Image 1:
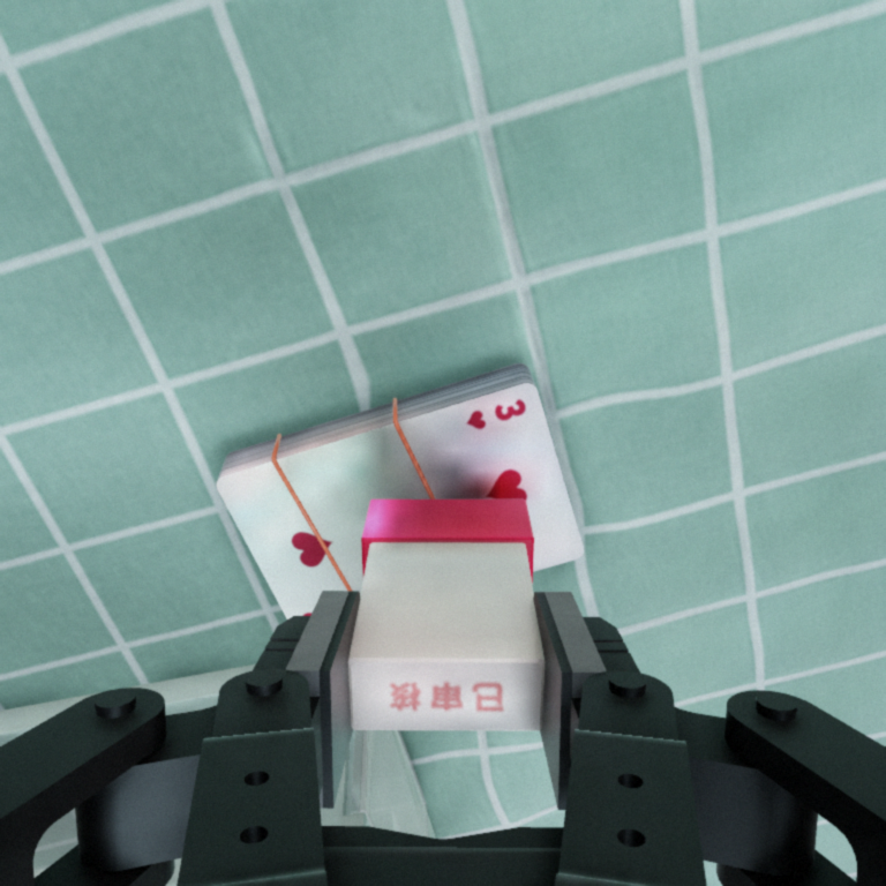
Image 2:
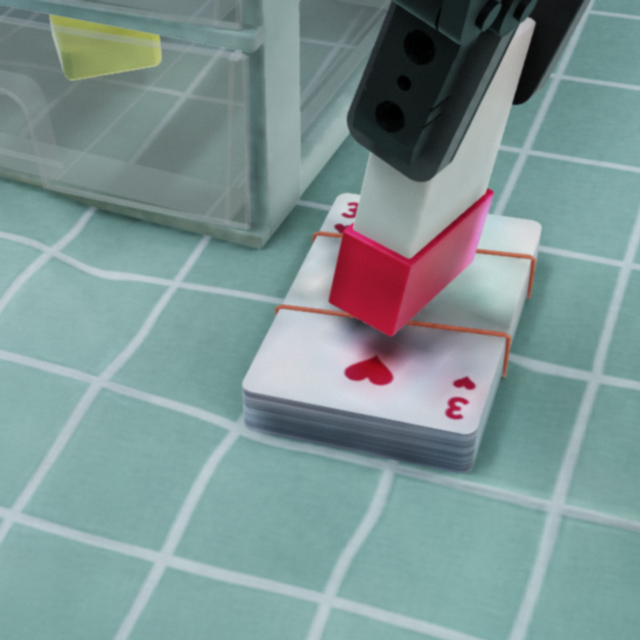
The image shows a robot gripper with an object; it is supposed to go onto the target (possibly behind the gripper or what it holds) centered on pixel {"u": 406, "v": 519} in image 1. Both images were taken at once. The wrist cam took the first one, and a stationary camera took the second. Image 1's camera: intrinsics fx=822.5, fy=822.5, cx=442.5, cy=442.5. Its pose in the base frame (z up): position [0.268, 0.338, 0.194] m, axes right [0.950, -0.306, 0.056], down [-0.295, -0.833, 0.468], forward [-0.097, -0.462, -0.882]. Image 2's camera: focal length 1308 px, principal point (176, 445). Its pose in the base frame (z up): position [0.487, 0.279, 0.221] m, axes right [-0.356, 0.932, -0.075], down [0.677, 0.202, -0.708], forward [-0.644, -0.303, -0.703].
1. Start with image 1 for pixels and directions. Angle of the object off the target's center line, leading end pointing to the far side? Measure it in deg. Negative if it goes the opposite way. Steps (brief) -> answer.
If it were straight, the object would be seen about 34° from end-on
It's seen about 26° from end-on
Its back end leans 34 - 26 = 8° to the near side, so its leading end points to the far side
Answer: 8
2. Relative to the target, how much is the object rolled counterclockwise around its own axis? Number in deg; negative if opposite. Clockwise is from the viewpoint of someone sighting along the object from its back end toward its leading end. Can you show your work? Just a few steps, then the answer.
Across its leading end, its midline runs from (371, 531) to (525, 531)
Matched to the target, that would run from (375, 552) to (522, 510)
So it's rolled about 18° clockwise
Answer: -18
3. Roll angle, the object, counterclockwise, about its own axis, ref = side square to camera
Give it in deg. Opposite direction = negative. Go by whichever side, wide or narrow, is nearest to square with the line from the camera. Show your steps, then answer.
Across its leading end, its midline runs from (371, 531) to (525, 531)
Square to the camera, that would run from (371, 530) to (525, 532)
So it's rolled about 1° counterclockwise
Answer: 1
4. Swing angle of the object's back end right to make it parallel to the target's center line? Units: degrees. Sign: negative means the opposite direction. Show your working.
Leading end at (448, 531)
50 mm back along its center line: (446, 649)
If it were straight, that would be at (464, 679)
The difference has a component of 15.6 px left
At about 5.31 px/mm, that's 15.6 / 5.31 = 2.9 mm
Its back end leans asin(2.9 / 50) = 3° that way, so its leading end points right
Answer: 3
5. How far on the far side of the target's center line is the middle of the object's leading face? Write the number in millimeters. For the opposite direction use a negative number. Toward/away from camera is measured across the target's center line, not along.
-5.4
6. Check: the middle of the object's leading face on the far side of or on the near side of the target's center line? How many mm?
5.4 mm to the near side
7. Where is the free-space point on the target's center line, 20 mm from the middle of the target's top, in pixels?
(408, 565)
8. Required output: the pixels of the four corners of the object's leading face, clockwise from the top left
(370, 498), (526, 498), (524, 563), (372, 563)
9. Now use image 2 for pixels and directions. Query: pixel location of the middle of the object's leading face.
(401, 282)
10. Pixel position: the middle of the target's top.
(399, 300)
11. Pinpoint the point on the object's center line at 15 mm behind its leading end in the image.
(415, 231)
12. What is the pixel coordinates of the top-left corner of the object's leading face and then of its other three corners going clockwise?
(326, 303), (411, 230), (473, 262), (391, 338)
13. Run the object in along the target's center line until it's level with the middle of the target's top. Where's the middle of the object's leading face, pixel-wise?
(399, 330)
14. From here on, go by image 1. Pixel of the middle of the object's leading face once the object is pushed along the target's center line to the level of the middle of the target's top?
(444, 499)
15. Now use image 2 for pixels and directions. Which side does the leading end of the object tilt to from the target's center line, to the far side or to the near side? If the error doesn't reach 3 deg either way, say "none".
none
